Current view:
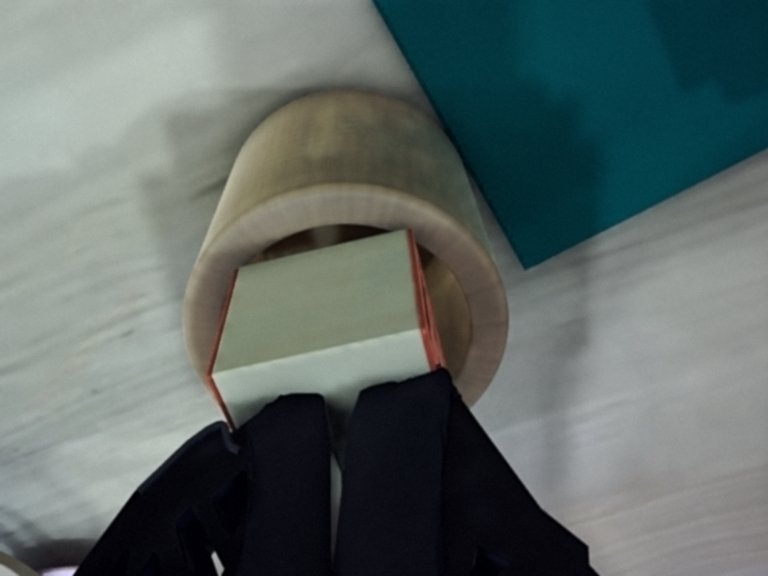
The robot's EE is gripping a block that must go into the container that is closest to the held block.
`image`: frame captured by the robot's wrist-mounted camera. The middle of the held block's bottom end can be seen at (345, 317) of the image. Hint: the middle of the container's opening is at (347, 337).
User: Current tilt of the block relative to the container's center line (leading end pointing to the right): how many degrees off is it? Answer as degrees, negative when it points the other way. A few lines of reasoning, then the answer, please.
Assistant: Leading end at (345, 317)
20 mm back along its center line: (343, 391)
If it were straight, that would be at (343, 388)
The difference has a component of 0.5 px to the right
At about 6.62 px/mm, that's 0.5 / 6.62 = 0.1 mm
Its tail end leans asin(0.1 / 20) = 0° that way
Final answer: 0

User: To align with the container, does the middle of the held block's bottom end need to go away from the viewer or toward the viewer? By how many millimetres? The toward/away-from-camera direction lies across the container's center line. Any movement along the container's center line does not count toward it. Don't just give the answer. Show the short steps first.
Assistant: Leading end at (345, 317), container at (347, 337)
Gap along the axis ≈ 1.0 mm
Pushed straight in, it lands at (345, 314)
Its miss has a component of 23.2 px toward the viewer
Scale that way ≈ 4.75 px/mm
Offset = 23.2 / 4.75 = 4.9 mm
Final answer: away, 4.9 mm

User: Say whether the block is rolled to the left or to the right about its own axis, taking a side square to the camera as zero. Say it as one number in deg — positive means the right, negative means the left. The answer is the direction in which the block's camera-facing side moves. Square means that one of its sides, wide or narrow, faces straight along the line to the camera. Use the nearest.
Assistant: -16

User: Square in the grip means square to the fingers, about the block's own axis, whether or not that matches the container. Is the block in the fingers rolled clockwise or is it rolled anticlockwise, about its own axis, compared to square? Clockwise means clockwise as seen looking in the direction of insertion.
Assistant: anticlockwise

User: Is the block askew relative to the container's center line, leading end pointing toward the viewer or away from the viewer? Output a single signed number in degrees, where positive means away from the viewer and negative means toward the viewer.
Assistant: -2

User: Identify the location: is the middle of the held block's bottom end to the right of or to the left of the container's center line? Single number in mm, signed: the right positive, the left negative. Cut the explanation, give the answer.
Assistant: -0.5
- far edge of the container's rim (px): (345, 433)
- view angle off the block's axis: 34°
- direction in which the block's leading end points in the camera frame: [-0.03, -0.53, 0.85]
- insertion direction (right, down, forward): [-0.03, -0.50, 0.86]
